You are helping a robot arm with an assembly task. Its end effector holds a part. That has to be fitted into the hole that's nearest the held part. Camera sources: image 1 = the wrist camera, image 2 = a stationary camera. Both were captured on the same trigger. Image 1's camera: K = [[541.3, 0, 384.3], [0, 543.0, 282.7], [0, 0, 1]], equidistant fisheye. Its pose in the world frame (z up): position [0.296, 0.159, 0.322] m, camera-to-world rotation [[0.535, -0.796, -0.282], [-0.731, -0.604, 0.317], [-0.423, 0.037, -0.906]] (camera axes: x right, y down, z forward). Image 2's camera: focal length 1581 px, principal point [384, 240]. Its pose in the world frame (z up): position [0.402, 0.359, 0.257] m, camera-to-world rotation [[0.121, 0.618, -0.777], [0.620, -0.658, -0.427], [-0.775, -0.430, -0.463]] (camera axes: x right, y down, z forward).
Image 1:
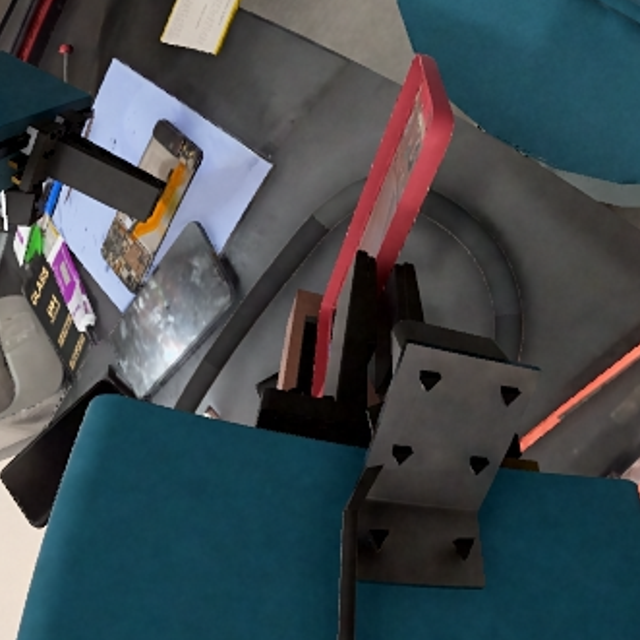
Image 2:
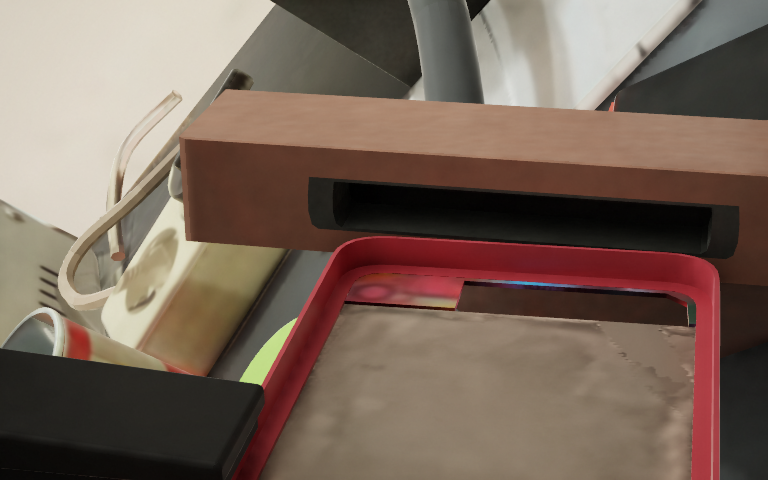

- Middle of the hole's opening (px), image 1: [307, 375]
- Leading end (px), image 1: [321, 360]
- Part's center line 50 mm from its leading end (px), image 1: [349, 289]
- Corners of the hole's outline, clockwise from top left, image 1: [305, 321], [322, 325], [311, 440], [290, 436]
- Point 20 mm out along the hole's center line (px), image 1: [316, 351]
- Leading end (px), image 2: [527, 260]
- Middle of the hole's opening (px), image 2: [517, 217]
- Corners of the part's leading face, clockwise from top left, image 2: [365, 234], [696, 253], [693, 287], [366, 267]
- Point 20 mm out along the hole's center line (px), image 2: [503, 257]
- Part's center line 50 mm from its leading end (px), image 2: [493, 385]
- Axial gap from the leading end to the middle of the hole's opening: 10.4 mm
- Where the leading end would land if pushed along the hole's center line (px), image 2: [533, 239]
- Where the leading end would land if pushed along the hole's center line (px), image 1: [316, 372]
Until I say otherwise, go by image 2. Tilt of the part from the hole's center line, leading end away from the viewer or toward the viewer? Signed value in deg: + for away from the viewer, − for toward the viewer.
0
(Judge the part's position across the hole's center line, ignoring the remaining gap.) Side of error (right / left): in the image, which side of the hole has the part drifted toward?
Right
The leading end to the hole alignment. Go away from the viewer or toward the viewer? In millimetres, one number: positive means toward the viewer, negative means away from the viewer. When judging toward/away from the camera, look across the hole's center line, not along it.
+3.4
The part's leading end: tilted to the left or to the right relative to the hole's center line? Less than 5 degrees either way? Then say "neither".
neither
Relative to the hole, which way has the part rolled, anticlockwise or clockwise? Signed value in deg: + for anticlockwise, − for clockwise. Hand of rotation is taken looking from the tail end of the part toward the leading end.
+1
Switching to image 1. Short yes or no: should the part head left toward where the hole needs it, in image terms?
Yes
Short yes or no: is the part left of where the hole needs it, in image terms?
No
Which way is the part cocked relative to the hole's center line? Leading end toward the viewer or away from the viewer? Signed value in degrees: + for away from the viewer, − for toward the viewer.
-1
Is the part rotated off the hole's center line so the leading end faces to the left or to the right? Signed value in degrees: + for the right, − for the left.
-1
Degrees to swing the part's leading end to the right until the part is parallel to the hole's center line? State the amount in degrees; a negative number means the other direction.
+1
